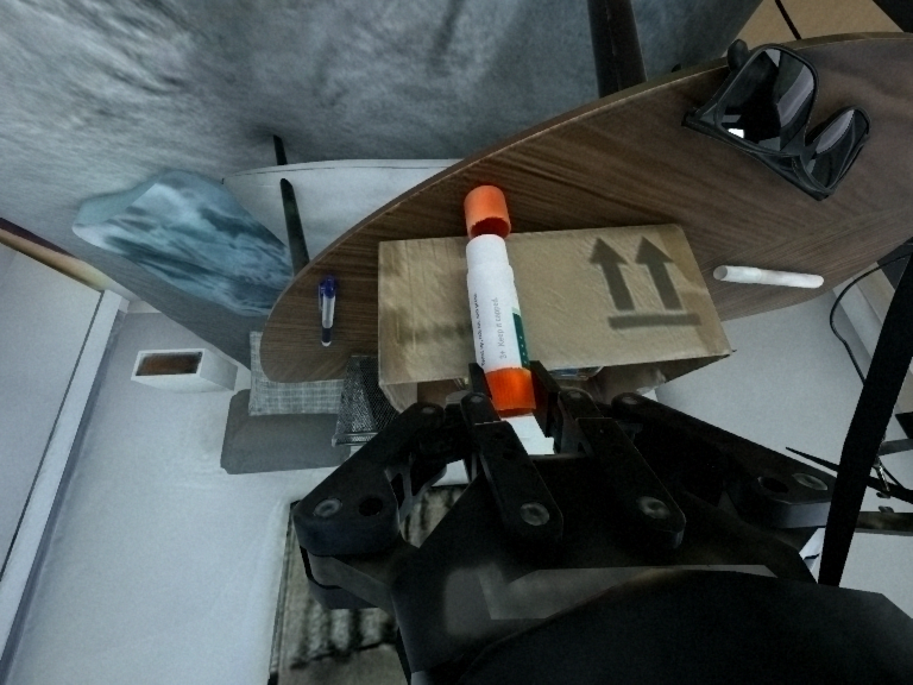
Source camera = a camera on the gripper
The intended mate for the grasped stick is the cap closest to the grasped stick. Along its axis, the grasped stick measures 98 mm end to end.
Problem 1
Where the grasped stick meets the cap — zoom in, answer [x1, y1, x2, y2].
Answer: [360, 190, 560, 390]
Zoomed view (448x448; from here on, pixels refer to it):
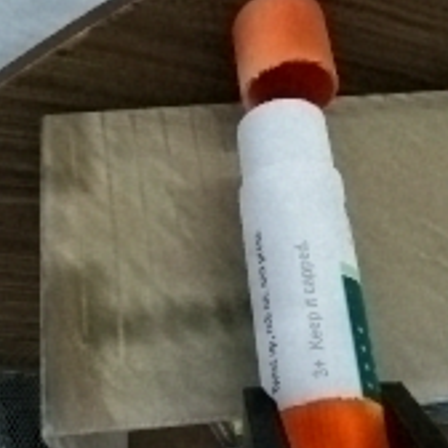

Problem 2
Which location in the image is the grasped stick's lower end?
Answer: [281, 128]

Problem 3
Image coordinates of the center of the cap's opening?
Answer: [289, 94]

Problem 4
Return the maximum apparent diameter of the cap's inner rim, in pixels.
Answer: 90

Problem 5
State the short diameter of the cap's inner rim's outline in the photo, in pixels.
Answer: 58

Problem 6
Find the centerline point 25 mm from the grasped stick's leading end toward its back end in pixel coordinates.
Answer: [293, 208]

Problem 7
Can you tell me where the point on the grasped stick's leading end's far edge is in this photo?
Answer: [285, 154]

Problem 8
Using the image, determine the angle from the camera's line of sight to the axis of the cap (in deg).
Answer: 51

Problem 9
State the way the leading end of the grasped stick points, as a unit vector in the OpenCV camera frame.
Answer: [-0.09, -0.92, 0.38]

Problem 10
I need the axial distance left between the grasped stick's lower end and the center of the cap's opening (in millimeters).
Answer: 11.6

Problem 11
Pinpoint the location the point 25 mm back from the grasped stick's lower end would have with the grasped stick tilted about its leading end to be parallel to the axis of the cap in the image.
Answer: [294, 209]

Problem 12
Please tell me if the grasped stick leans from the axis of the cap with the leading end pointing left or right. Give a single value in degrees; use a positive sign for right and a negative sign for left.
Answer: 1

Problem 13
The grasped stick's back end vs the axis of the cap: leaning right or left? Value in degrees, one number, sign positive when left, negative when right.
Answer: 1

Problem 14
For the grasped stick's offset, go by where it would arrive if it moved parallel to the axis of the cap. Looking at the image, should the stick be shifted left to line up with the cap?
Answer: No

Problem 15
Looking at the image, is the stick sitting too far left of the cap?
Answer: Yes
